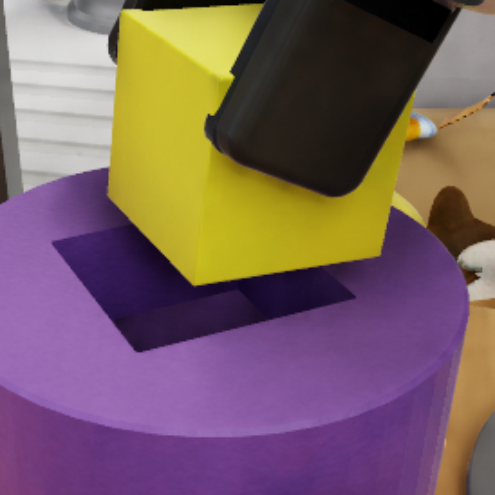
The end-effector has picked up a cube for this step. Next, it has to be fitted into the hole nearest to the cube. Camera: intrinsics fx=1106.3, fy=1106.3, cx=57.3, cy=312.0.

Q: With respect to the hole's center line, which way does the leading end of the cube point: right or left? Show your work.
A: Leading end at (238, 224)
10 mm back along its center line: (247, 161)
If it were straight, that would be at (241, 162)
The difference has a component of 5.4 px right
At about 7.18 px/mm, that's 5.4 / 7.18 = 0.8 mm
Its rear end leans asin(0.8 / 10) = 5° that way, so its leading end points left
=> left

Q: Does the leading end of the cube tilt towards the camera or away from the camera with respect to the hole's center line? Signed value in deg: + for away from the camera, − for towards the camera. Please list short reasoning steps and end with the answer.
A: If it were straight, the cube would be seen about 62° from end-on
It's seen about 64° from end-on
Its rear end leans 64 - 62 = 2° away from the camera, so its leading end points towards the camera
=> -2

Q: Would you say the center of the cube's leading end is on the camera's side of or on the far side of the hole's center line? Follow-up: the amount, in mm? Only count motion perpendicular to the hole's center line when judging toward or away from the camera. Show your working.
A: Leading end at (238, 224), hole at (195, 268)
Gap along the axis ≈ 6.0 mm
Pushed straight in, it lands at (236, 260)
Its miss has a component of 9.6 px away from the camera
Scale that way ≈ 3.41 px/mm
Offset = 9.6 / 3.41 = 2.8 mm
=> far side, 2.8 mm

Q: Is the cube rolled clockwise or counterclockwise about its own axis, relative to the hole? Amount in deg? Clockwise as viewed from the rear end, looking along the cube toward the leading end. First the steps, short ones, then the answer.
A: Across its leading end, its midline runs from (146, 238) to (324, 212)
Matched to the hole, that would run from (146, 238) to (325, 212)
So it's rolled about 1° counterclockwise
=> counterclockwise, 1°

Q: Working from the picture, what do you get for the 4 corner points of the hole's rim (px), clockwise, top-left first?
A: (49, 241), (243, 199), (357, 297), (135, 353)

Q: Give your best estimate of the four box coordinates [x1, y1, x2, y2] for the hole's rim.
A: [49, 199, 357, 353]

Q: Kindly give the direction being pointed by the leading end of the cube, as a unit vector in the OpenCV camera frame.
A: [-0.04, 0.85, 0.52]
